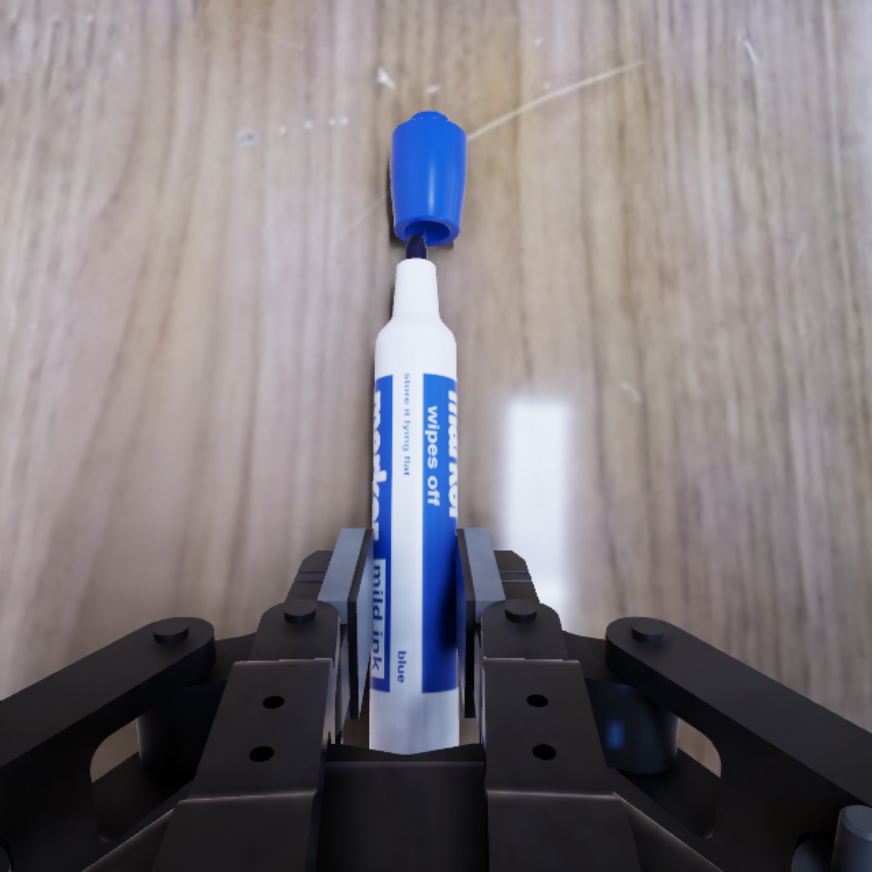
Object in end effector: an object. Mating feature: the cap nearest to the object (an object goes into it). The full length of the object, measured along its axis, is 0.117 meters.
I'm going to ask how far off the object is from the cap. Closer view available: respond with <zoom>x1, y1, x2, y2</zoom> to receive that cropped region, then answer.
<zoom>320, 140, 530, 350</zoom>
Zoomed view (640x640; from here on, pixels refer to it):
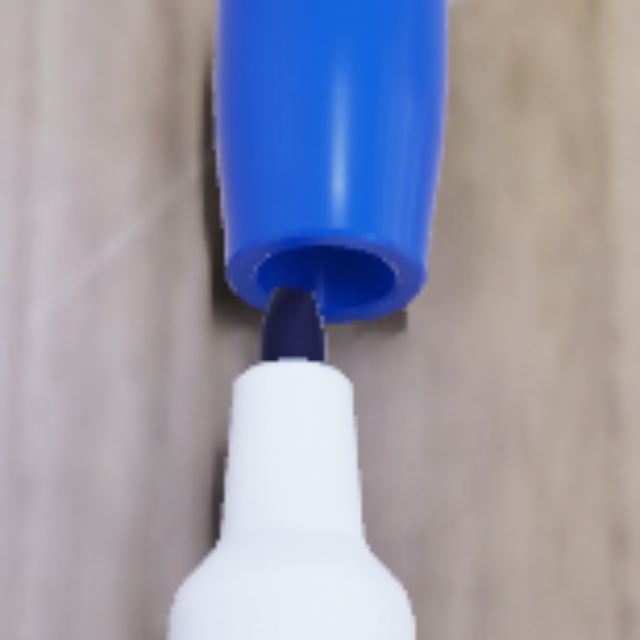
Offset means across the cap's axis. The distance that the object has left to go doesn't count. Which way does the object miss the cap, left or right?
left
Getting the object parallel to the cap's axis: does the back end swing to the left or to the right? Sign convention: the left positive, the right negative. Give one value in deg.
1
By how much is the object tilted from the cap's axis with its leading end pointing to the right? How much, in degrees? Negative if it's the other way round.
-1
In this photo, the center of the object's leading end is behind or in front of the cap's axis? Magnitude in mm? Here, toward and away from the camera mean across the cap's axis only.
In front, 0.2 mm
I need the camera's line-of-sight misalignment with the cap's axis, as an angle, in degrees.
64 degrees
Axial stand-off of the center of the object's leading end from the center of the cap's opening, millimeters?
0.0 mm
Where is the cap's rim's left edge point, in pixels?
(255, 278)
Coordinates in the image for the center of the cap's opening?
(326, 280)
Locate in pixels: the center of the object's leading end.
(286, 278)
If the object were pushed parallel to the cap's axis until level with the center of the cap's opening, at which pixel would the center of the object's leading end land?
(286, 278)
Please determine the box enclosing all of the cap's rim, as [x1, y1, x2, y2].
[257, 248, 396, 312]
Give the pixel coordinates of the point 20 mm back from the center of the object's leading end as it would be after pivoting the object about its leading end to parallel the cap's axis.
(279, 529)
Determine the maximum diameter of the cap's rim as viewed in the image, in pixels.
139 px
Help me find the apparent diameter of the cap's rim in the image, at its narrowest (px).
64 px
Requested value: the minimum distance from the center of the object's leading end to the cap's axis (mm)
3.0 mm
